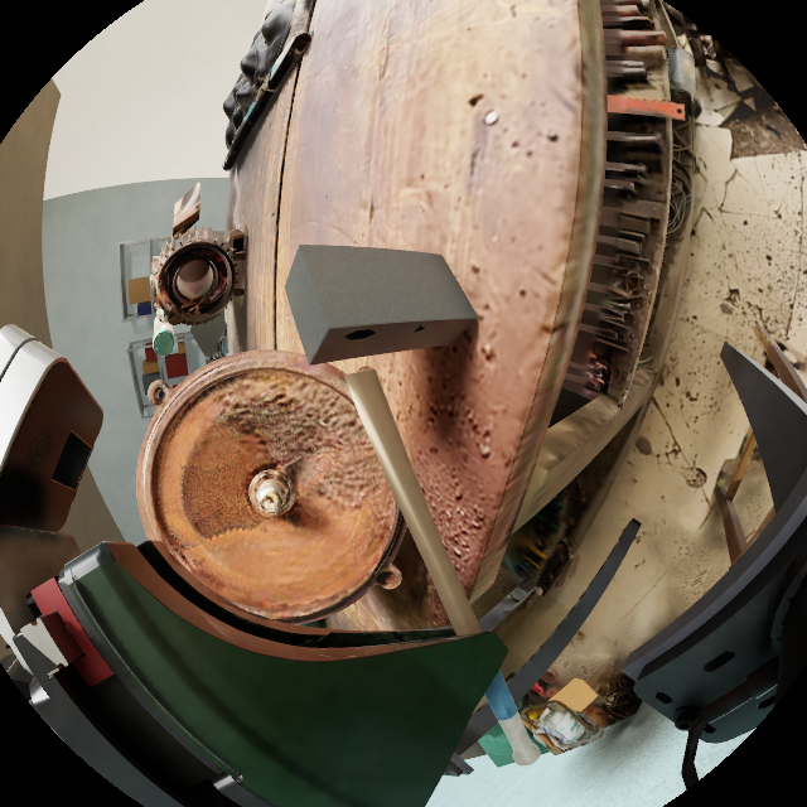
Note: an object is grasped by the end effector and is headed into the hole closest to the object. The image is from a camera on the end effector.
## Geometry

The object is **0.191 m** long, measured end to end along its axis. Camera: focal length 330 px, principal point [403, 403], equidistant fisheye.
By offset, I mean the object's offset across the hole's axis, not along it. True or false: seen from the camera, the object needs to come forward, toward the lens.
True
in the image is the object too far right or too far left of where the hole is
too far left
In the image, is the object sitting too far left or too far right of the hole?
Left
